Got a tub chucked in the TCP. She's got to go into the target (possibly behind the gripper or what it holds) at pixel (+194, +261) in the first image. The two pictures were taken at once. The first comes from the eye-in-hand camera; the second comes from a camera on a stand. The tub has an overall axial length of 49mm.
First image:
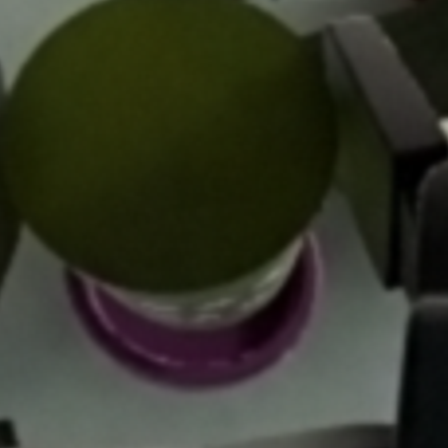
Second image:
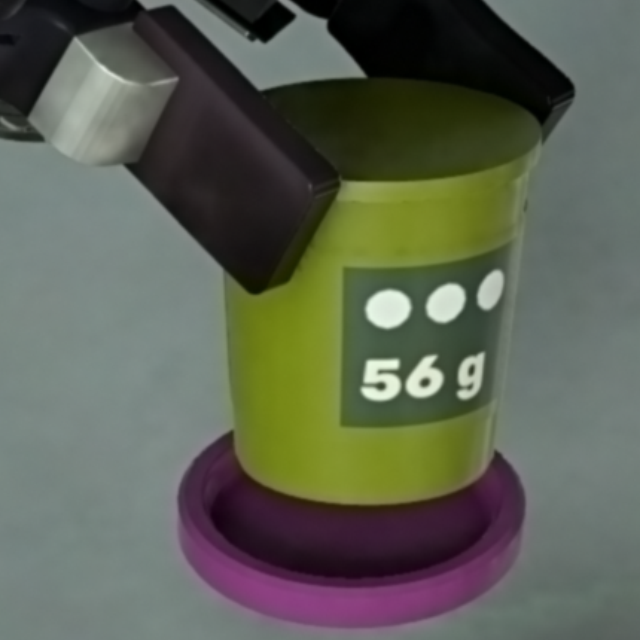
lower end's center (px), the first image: [196, 235]
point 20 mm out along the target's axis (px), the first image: [206, 214]
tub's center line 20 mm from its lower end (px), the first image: [191, 199]
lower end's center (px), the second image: [364, 458]
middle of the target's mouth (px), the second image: [351, 493]
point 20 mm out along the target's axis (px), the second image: [352, 376]
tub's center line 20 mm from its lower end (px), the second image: [365, 327]
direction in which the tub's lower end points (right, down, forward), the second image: [-0.02, 0.93, 0.38]
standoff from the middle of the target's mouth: 7 mm
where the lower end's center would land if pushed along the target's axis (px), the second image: [363, 498]
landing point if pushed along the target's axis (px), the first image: [192, 251]
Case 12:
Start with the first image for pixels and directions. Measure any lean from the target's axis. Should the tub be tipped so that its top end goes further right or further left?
right
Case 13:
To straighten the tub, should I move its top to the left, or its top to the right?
Top to the right
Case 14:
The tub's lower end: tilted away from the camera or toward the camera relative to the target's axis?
away
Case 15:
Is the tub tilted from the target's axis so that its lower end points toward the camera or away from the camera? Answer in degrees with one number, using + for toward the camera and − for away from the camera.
-10
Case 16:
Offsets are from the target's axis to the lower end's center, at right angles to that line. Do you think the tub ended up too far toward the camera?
No
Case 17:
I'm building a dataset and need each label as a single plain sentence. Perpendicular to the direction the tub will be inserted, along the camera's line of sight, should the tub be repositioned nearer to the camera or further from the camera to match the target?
It should be repositioned nearer to the camera.
